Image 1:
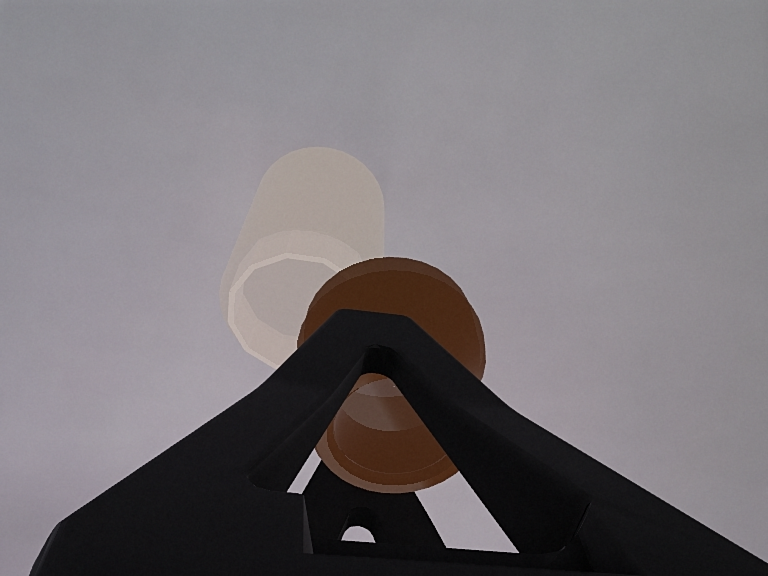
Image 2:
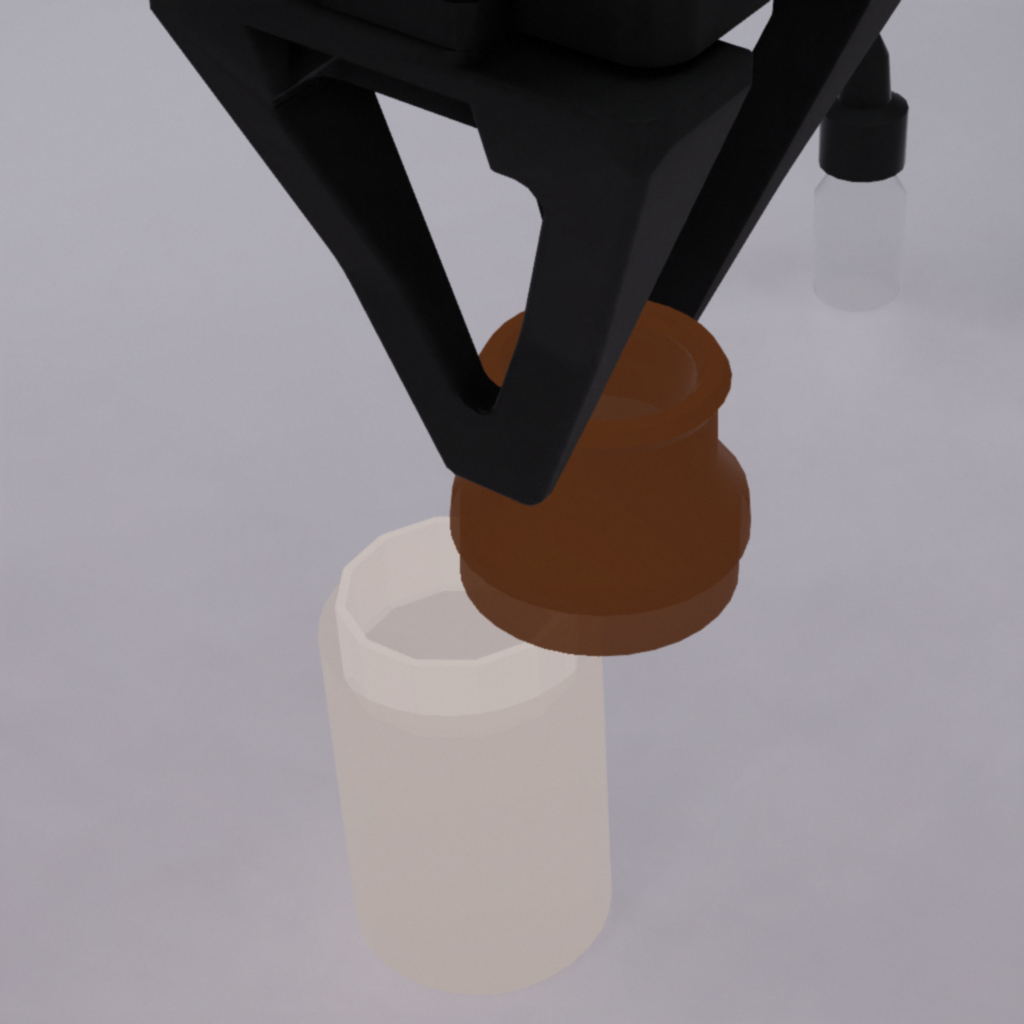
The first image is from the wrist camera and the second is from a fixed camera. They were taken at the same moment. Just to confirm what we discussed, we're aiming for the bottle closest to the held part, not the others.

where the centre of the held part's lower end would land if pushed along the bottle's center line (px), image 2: [601, 615]

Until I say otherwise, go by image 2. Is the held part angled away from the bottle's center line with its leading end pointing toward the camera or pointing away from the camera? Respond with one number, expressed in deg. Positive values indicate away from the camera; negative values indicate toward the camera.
1
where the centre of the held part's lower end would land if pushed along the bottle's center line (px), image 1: [388, 309]
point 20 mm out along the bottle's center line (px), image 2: [446, 476]
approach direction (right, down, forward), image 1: [0.00, -0.52, 0.86]
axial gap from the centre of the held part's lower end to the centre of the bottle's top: 9.3 mm
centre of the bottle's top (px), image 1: [299, 316]

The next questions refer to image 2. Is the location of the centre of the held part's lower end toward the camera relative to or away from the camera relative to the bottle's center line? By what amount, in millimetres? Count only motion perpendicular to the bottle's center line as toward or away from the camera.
toward, 8.0 mm

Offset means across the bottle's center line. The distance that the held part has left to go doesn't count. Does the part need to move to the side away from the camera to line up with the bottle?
Yes
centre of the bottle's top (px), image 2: [456, 588]
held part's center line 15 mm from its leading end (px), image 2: [600, 477]
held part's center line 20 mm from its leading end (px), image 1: [394, 386]
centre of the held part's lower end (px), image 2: [599, 563]
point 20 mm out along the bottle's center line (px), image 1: [289, 367]

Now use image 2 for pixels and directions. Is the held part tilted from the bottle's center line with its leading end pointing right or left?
left

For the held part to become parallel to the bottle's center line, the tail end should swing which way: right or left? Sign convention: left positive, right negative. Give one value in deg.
3
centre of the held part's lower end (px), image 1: [389, 331]
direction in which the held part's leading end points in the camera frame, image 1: [-0.05, -0.51, 0.86]

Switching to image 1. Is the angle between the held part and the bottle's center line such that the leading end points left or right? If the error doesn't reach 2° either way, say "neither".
left

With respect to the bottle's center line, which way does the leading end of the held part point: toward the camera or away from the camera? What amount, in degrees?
away, 1°

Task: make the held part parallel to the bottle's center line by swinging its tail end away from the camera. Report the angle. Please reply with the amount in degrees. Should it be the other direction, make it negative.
1
